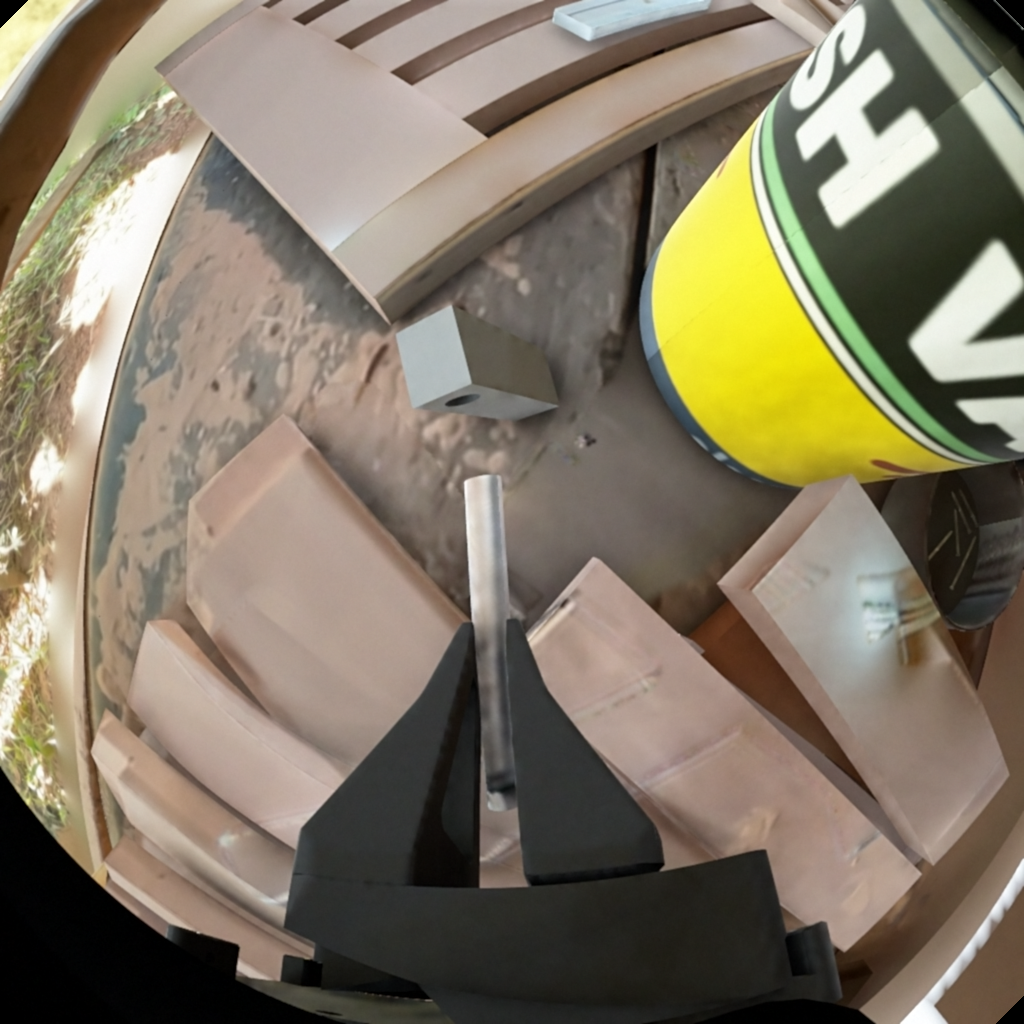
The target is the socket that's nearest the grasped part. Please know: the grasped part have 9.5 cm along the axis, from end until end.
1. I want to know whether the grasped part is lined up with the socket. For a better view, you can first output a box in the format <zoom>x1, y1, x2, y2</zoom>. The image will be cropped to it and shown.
<zoom>340, 280, 690, 630</zoom>
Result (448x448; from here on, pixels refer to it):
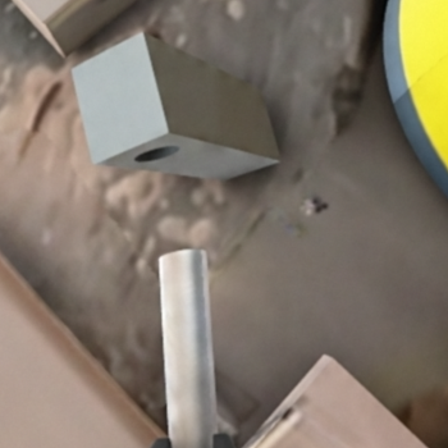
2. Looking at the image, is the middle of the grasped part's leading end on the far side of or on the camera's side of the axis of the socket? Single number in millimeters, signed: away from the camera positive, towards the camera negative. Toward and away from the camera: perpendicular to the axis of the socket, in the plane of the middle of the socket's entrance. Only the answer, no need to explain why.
-14.8
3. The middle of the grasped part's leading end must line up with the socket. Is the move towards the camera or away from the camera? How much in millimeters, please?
Away, 14.8 mm
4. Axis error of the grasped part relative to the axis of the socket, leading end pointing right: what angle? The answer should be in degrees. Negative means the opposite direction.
10
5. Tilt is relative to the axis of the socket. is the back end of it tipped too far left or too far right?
left
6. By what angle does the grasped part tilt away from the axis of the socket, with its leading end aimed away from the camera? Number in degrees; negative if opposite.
11
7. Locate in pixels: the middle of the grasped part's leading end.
(182, 253)
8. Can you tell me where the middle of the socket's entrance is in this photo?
(156, 154)
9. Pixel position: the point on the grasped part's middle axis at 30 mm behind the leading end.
(191, 387)
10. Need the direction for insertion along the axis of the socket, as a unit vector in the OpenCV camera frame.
[-0.25, -0.97, 0.00]
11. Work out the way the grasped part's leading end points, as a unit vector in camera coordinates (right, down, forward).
[-0.07, -0.98, 0.20]
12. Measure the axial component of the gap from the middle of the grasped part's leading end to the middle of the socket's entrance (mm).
27.4 mm
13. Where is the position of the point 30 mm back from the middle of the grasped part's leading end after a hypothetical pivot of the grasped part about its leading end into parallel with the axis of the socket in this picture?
(216, 382)
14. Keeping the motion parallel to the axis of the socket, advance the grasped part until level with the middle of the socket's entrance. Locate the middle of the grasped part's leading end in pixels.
(153, 138)
